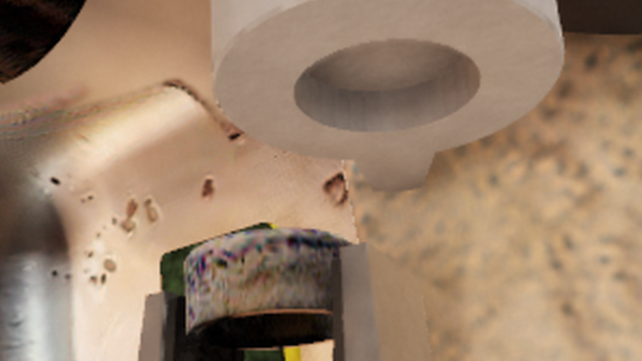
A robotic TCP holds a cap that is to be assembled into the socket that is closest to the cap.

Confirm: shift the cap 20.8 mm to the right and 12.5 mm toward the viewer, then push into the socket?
Yes. It's already straight, so go ahead.
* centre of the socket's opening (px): (386, 91)
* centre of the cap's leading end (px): (272, 253)
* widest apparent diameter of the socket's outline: 188 px
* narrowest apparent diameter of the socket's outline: 91 px
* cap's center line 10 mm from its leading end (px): (275, 310)
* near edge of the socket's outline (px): (392, 38)
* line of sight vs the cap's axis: 73.6°
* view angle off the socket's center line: 61.3°
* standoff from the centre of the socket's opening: 23.0 mm
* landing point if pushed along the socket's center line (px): (268, 131)
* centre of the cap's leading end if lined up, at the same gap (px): (397, 222)
